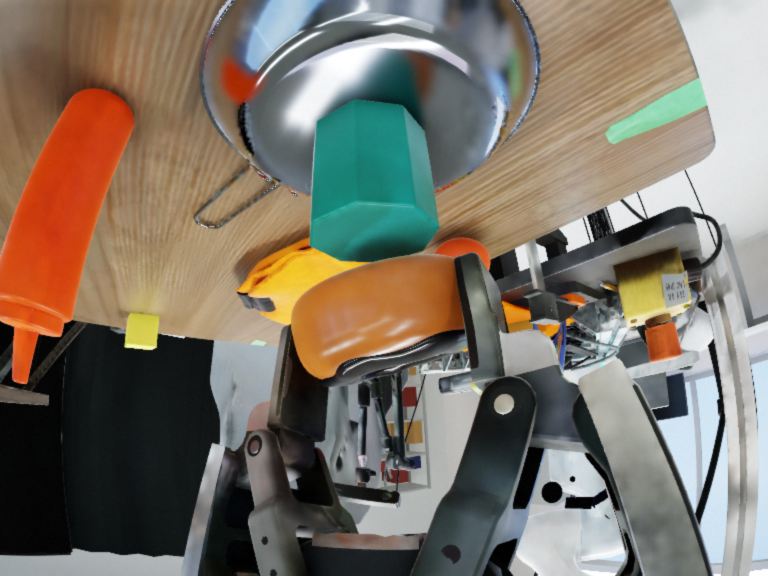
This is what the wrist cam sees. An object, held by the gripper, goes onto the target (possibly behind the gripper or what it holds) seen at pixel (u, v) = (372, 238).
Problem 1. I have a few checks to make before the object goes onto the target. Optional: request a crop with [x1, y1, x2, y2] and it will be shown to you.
[250, 160, 500, 410]
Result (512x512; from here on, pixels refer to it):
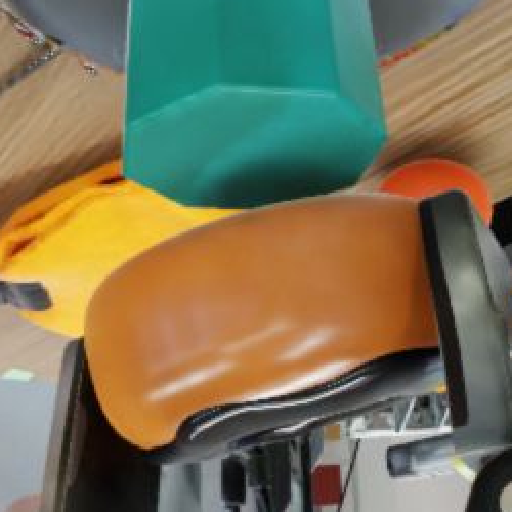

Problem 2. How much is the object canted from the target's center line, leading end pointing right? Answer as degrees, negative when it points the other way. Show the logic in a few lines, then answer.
Leading end at [260, 256]
20 mm back along its center line: [291, 377]
If it were straight, that would be at [267, 380]
The difference has a component of 24.4 px right
At about 6.53 px/mm, that's 24.4 / 6.53 = 3.7 mm
Its rear end leans asin(3.7 / 20) = 11° that way, so its leading end points left
Answer: -11

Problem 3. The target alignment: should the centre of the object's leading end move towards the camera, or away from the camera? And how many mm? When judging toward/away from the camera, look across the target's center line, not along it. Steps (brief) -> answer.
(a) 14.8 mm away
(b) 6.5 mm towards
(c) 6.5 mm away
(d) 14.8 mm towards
Leading end at [260, 256], target at [250, 160]
Gap along the axis ≈ 9.7 mm
Pushed straight on, it lands at [257, 201]
Its miss has a component of 41.1 px away from the camera
Scale that way ≈ 2.78 px/mm
Offset = 41.1 / 2.78 = 14.8 mm
Answer: d

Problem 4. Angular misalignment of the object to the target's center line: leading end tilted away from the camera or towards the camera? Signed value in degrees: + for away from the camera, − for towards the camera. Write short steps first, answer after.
If it were straight, the object would be seen about 70° from end-on
It's seen about 75° from end-on
Its rear end leans 75 - 70 = 5° away from the camera, so its leading end points towards the camera
Answer: -5
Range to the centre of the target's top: 10.9 cm
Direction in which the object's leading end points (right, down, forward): [-0.24, -0.94, 0.25]
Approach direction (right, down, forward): [-0.06, -0.94, 0.33]
